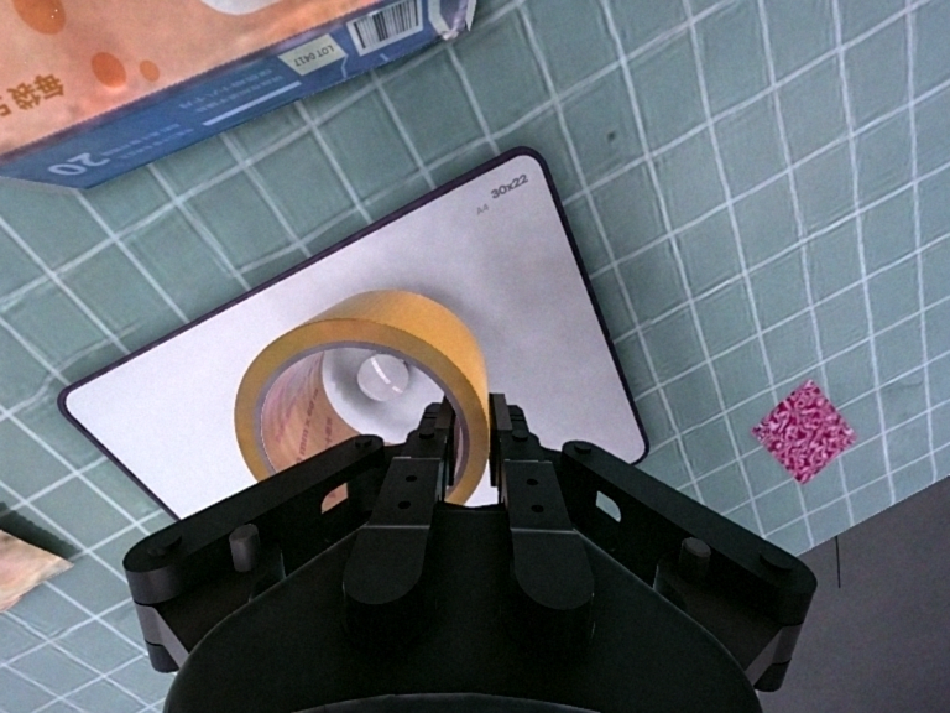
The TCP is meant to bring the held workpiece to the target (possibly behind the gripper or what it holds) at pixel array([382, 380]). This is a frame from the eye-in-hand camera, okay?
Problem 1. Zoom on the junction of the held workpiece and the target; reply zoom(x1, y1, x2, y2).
zoom(240, 300, 550, 610)
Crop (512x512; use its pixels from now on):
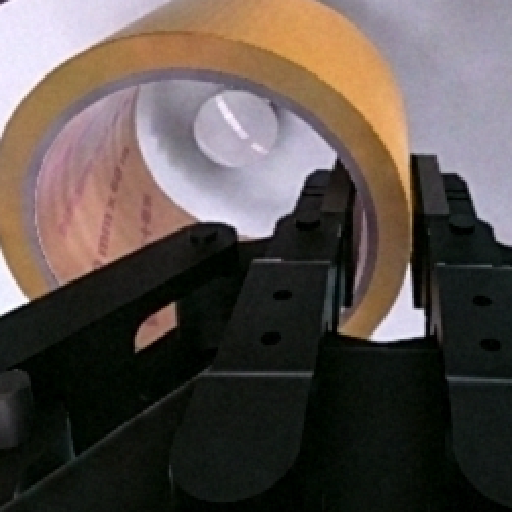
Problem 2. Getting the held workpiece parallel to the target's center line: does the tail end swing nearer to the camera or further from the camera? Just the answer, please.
Nearer
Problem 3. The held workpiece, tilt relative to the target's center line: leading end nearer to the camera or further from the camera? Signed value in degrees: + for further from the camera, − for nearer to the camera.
-4
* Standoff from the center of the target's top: 20.3 mm
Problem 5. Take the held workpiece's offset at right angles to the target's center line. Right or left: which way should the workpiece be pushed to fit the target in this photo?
It should be pushed to the left.
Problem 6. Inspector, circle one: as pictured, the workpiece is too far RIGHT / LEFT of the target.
Right
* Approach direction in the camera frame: [-0.13, -0.32, 0.94]
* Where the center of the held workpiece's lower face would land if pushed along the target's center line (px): (260, 112)
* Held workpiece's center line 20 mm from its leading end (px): (240, 163)
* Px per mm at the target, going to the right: 3.0
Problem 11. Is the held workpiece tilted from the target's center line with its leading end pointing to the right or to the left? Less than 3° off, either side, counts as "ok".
Right
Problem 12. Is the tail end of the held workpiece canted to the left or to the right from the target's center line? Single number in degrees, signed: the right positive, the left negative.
-7
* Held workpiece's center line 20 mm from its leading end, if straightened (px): (250, 161)
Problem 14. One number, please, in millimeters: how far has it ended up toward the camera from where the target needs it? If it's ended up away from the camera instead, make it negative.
+9.5 mm
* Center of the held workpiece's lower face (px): (255, 134)
